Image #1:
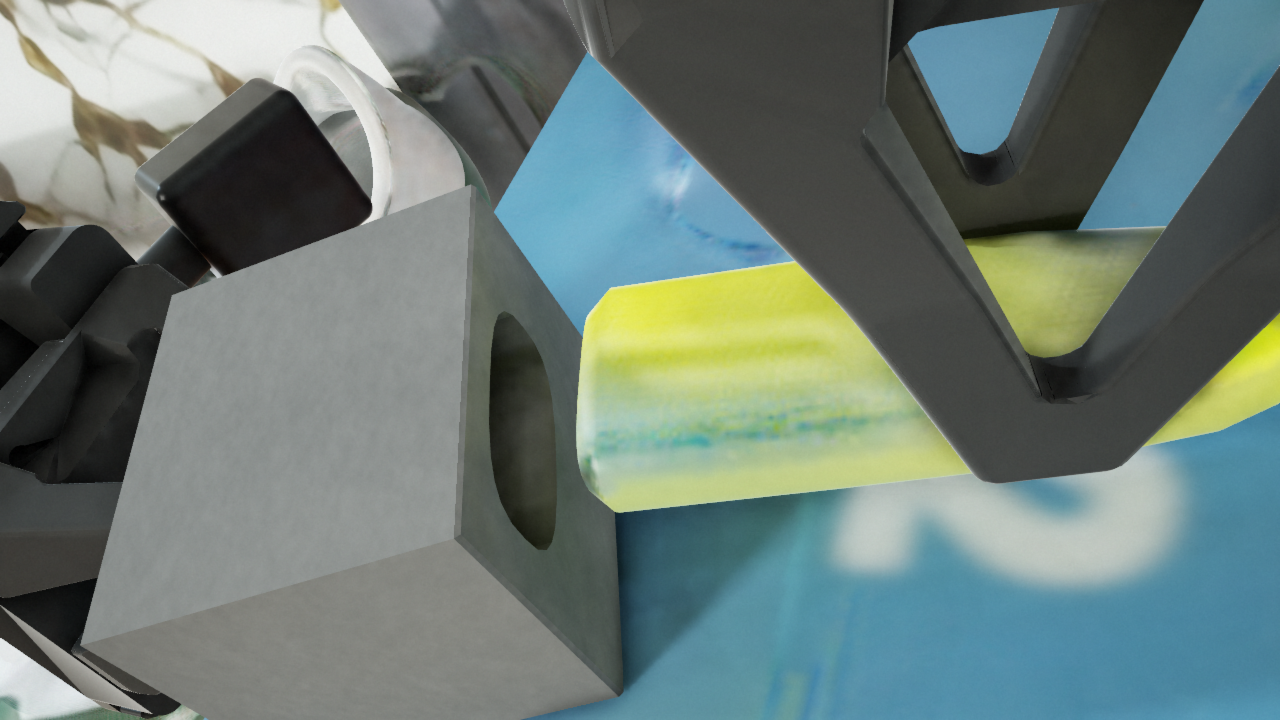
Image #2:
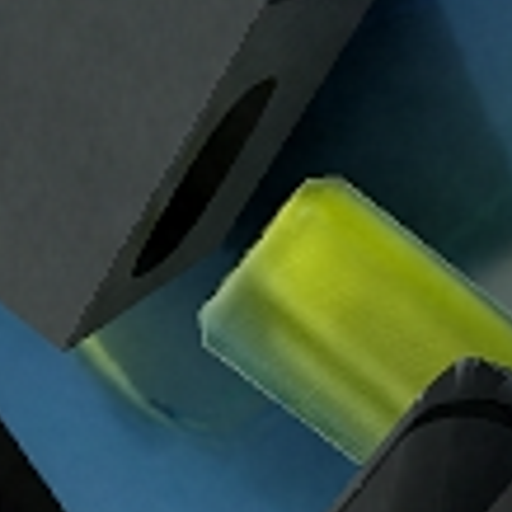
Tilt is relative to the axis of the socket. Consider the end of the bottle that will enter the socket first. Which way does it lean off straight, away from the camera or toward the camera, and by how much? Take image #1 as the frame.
Toward the camera, 3.9°
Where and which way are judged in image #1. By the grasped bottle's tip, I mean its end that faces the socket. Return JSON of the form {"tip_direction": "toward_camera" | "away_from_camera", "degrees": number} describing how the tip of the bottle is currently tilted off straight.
{"tip_direction": "toward_camera", "degrees": 3.9}
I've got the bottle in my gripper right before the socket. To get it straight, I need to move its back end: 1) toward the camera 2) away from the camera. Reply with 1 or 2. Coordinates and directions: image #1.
1
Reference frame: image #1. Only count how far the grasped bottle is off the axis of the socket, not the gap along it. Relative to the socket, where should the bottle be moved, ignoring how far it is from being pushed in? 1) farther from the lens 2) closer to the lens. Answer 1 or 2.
1
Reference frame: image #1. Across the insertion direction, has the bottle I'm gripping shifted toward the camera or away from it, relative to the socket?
It has shifted toward the camera.
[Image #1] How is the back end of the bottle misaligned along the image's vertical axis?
Tilted down
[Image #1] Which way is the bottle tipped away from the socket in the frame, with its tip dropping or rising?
rising
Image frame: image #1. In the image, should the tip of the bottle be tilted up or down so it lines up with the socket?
down
